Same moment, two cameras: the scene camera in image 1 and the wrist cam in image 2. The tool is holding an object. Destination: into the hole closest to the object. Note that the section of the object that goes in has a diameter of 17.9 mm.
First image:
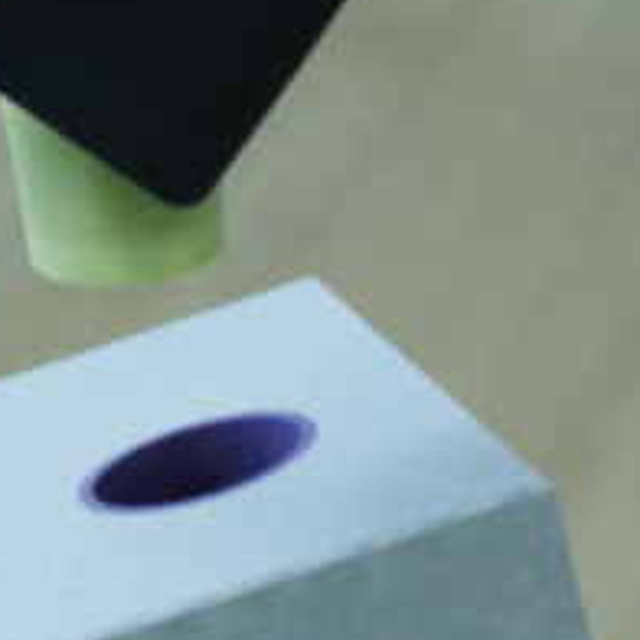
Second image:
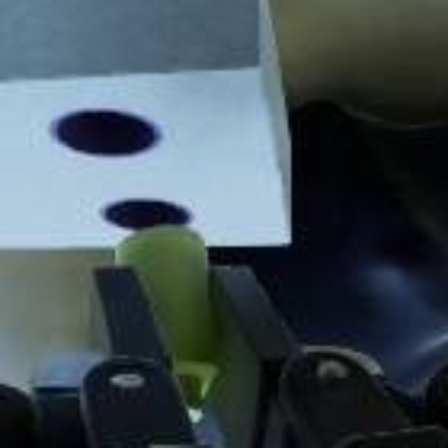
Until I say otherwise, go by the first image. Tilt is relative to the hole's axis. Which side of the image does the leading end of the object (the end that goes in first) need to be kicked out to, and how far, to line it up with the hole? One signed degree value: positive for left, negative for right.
-9.1°
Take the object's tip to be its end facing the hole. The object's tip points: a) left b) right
a
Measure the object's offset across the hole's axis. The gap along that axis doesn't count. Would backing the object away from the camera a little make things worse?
No
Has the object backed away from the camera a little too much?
No
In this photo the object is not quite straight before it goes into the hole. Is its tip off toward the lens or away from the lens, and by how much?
Away from the lens, 8.8°
